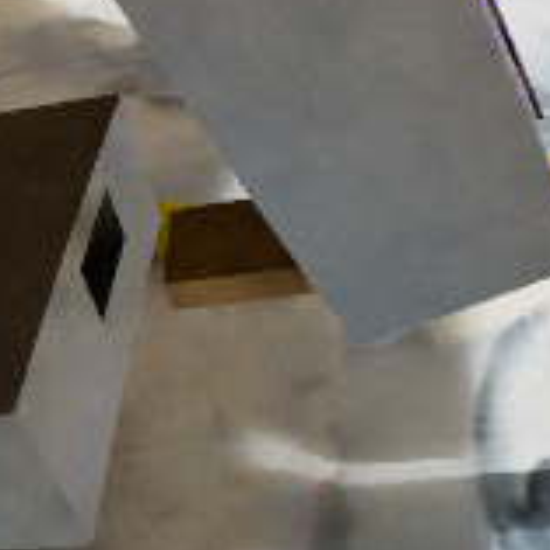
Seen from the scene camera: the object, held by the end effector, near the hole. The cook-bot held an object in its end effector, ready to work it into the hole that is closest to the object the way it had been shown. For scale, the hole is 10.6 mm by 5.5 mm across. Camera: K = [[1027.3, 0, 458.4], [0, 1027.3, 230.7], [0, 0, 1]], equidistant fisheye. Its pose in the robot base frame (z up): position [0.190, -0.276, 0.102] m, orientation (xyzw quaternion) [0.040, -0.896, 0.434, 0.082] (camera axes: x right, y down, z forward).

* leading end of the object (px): (169, 260)
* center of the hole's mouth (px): (104, 253)
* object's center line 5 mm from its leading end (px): (228, 252)
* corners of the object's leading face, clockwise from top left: (166, 210), (176, 237), (174, 311), (162, 284)
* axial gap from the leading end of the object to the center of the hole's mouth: 4.4 mm
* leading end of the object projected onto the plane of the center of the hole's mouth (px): (120, 266)
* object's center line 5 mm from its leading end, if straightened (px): (227, 253)
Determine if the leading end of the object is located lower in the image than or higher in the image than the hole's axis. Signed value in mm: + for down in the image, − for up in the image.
1.2
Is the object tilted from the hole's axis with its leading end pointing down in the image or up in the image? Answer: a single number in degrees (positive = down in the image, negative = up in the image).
1
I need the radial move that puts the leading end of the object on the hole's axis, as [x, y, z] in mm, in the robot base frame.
[0.7, 2.1, 3.1]
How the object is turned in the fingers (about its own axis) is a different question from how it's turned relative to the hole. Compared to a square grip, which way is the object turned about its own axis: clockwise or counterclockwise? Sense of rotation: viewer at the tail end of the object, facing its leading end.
counterclockwise
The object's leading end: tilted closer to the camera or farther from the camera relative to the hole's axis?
closer
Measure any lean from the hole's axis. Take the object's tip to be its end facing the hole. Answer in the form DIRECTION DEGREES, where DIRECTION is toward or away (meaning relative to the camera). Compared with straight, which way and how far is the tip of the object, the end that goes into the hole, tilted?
toward 4
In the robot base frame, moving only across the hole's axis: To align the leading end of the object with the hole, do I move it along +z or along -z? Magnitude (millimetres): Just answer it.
3.1 mm +z
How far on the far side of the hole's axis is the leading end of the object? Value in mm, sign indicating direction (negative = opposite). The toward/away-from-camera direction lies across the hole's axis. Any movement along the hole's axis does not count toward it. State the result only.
3.6
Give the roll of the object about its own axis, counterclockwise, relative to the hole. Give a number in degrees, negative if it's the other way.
12
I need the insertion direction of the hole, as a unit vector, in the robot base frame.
[0.96, 0.07, -0.28]
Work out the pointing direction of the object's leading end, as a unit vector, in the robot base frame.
[0.96, 0.14, -0.24]
